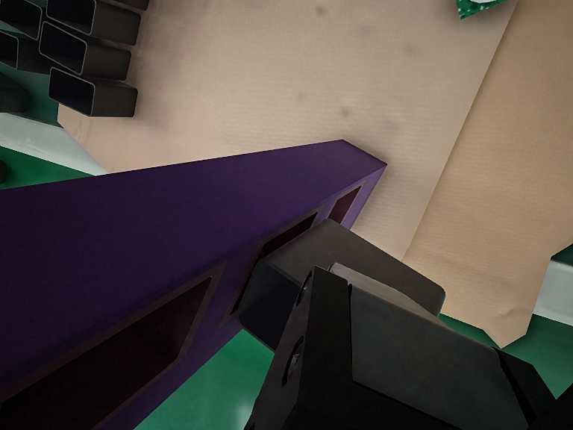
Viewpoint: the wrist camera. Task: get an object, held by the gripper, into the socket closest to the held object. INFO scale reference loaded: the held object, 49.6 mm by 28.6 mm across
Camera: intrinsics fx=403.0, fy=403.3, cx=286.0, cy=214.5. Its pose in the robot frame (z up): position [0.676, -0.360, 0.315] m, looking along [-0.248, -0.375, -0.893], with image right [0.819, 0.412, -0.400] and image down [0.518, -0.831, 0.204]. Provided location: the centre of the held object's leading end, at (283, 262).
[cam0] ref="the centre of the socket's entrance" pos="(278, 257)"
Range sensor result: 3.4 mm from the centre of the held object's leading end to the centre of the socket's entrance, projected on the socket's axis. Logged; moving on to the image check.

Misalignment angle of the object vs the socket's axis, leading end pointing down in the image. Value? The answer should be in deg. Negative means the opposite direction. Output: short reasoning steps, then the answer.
Leading end at (283, 262)
10 mm back along its center line: (305, 277)
If it were straight, that would be at (305, 277)
The difference has a component of 0.3 px down in the image
At about 2.77 px/mm, that's 0.3 / 2.77 = 0.1 mm
Its tail end leans asin(0.1 / 10) = 1° that way, so its leading end points up in the image
So: -1
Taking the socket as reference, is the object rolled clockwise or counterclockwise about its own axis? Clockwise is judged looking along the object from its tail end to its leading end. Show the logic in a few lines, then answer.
Across its leading end, its midline runs from (271, 289) to (296, 233)
Matched to the socket, that would run from (269, 290) to (297, 232)
So it's rolled about 5° counterclockwise
So: counterclockwise
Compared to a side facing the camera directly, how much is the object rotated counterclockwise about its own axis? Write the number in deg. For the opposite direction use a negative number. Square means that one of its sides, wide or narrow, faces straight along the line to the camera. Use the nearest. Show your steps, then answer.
Across its leading end, its midline runs from (271, 289) to (296, 233)
Square to the camera, that would run from (262, 292) to (303, 232)
So it's rolled about 34° counterclockwise
So: 34
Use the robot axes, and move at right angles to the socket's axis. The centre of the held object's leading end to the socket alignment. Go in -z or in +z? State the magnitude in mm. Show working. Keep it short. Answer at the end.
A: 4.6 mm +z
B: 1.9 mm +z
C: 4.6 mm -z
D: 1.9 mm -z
Move down in the image ≈ -0.5 mm, along [0.00, -0.88, 0.48]
Move away from the camera ≈ 5.0 mm, along [0.00, -0.48, -0.88]
z: -0.5 × 0.48 + 5.0 × -0.88 = -4.6 mm
So: C
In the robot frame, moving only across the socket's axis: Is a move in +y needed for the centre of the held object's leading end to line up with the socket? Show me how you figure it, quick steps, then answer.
Move down in the image ≈ -0.5 mm, along [0.00, -0.88, 0.48]
Move away from the camera ≈ 5.0 mm, along [0.00, -0.48, -0.88]
y: -0.5 × -0.88 + 5.0 × -0.48 = -2.0 mm
So: no
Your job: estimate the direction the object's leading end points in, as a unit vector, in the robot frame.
[-1.00, -0.02, -0.06]
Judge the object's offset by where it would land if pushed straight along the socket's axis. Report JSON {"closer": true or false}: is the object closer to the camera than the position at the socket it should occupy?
{"closer": true}
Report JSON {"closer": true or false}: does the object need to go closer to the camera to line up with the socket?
{"closer": false}
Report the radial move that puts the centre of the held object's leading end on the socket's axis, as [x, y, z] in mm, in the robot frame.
[0.0, -2.0, -4.6]
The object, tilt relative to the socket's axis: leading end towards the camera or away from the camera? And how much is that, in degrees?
away, 4°
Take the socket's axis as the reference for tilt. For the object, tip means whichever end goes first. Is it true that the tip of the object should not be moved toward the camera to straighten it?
No
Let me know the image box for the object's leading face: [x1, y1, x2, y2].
[233, 215, 324, 319]
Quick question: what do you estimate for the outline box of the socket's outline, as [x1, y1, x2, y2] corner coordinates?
[229, 211, 318, 316]
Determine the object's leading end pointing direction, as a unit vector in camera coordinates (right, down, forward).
[-0.80, -0.51, 0.31]
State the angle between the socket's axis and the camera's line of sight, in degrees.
78°
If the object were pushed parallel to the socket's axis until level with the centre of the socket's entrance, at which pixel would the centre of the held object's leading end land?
(275, 257)
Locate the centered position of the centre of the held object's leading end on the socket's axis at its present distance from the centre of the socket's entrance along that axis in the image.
(286, 262)
